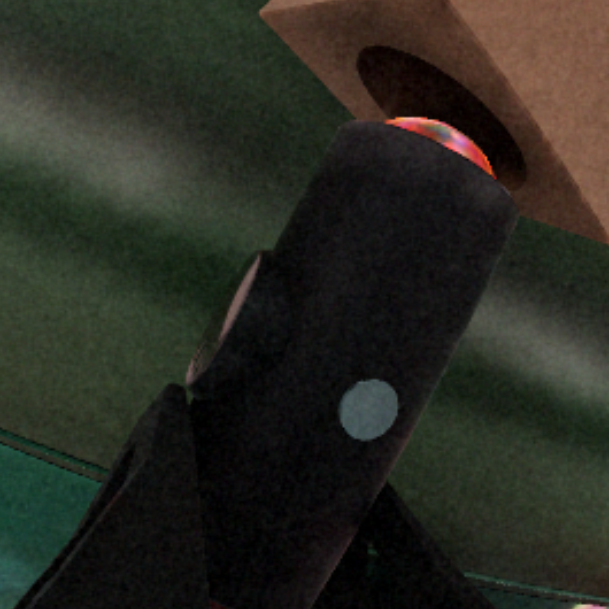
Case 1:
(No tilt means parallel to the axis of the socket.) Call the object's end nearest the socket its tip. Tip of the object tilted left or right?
Left
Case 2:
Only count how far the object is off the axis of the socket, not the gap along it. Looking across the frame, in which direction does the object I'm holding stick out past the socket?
To the right.
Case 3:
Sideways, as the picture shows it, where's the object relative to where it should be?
Too far right
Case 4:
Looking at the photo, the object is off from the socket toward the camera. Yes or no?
Yes
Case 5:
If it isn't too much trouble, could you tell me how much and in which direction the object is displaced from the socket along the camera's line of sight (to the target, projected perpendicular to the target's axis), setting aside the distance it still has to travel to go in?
4 mm toward the camera
